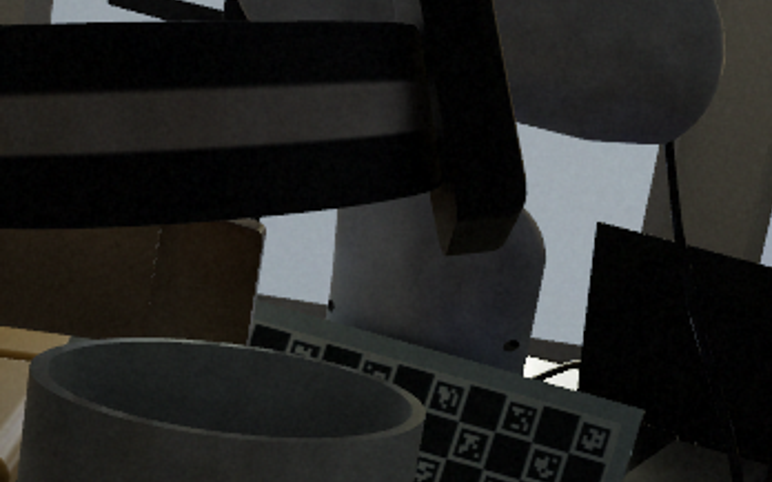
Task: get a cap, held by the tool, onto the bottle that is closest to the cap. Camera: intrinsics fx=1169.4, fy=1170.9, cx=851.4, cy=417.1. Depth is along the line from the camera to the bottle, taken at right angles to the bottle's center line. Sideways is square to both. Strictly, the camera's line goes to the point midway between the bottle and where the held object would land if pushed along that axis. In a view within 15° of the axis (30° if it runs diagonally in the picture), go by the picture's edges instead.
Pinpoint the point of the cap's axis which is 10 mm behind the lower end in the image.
[192, 82]

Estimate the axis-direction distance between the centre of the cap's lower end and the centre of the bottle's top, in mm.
15.6 mm

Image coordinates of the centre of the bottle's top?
[242, 385]

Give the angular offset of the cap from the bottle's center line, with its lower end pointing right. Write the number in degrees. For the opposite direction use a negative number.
17

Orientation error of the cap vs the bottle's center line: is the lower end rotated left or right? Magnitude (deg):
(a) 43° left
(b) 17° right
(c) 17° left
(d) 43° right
b

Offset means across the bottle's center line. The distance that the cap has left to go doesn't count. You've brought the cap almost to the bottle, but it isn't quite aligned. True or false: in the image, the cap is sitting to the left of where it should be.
True

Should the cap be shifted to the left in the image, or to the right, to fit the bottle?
It should be shifted to the right.

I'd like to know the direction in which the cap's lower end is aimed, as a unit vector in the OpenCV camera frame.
[0.03, 0.95, 0.30]

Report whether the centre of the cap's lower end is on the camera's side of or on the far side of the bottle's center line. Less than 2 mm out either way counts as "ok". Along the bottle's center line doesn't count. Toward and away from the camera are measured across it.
Far side

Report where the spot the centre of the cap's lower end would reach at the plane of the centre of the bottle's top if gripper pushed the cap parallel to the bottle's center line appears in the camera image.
[191, 365]

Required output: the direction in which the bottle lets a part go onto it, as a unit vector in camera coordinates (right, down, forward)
[-0.24, 0.95, 0.19]

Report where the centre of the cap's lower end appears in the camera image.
[214, 198]

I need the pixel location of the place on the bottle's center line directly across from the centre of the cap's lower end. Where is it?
[267, 215]
